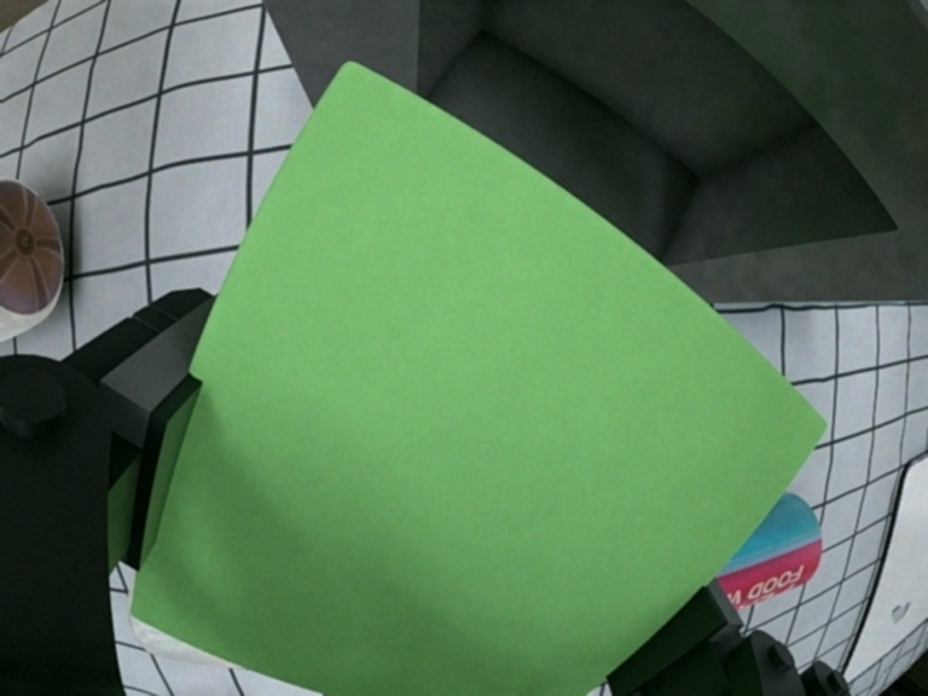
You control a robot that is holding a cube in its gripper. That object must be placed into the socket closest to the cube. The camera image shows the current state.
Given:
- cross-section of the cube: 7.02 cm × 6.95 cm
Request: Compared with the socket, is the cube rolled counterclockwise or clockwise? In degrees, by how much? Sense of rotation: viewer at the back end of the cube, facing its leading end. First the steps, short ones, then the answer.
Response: Across its leading end, its midline runs from (373, 128) to (699, 348)
Matched to the socket, that would run from (376, 134) to (713, 356)
So it's rolled about 8° clockwise
So: 8° clockwise
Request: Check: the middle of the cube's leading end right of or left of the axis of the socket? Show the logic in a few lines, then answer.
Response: Leading end at (563, 247), socket at (597, 134)
Gap along the axis ≈ 21.5 mm
Pushed straight in, it lands at (620, 148)
Its miss has a component of 26.5 px right
Scale that way ≈ 5.76 px/mm
Offset = 26.5 / 5.76 = 4.6 mm
So: right
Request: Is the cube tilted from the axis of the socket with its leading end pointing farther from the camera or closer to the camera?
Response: closer
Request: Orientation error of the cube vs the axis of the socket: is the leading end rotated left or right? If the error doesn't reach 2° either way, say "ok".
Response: ok
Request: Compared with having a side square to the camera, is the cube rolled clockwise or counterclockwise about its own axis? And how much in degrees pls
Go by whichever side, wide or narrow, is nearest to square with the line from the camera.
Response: 20° clockwise
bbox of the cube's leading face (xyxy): [346, 54, 831, 425]
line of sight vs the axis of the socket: 59°
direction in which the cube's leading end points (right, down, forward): [0.52, -0.83, -0.19]
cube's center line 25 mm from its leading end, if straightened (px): (484, 381)
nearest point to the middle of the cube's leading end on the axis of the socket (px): (539, 232)
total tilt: 11°
